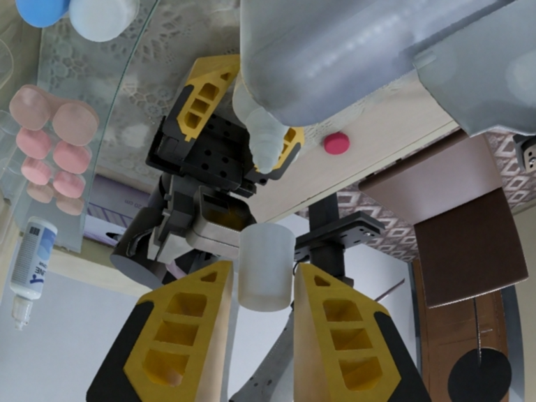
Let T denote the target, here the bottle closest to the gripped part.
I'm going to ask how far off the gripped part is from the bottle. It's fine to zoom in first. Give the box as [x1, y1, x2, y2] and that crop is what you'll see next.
[150, 110, 370, 330]
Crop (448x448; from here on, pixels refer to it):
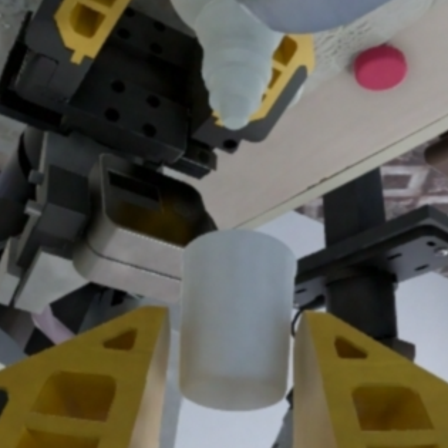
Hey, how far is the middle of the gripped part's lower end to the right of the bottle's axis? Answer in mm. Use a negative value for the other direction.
+2
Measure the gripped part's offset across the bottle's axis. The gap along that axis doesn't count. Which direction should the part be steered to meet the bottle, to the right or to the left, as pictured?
It should be steered to the left.
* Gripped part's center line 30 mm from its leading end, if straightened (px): (233, 403)
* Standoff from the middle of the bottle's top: 34 mm
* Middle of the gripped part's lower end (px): (238, 262)
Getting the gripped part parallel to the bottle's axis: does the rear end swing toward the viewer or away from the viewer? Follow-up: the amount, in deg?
Away, 12°
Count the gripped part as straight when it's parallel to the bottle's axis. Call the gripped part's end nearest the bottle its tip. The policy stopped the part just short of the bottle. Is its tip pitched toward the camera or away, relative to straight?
Its tip is pitched away from the camera.
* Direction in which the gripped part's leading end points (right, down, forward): [0.04, -0.75, 0.66]
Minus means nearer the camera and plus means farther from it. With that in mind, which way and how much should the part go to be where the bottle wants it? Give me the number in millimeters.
-4 mm
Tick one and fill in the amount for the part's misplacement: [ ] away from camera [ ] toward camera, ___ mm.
Away from camera, 4 mm
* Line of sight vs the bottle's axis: 54°
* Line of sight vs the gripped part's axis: 56°
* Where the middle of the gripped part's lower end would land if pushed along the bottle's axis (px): (242, 132)
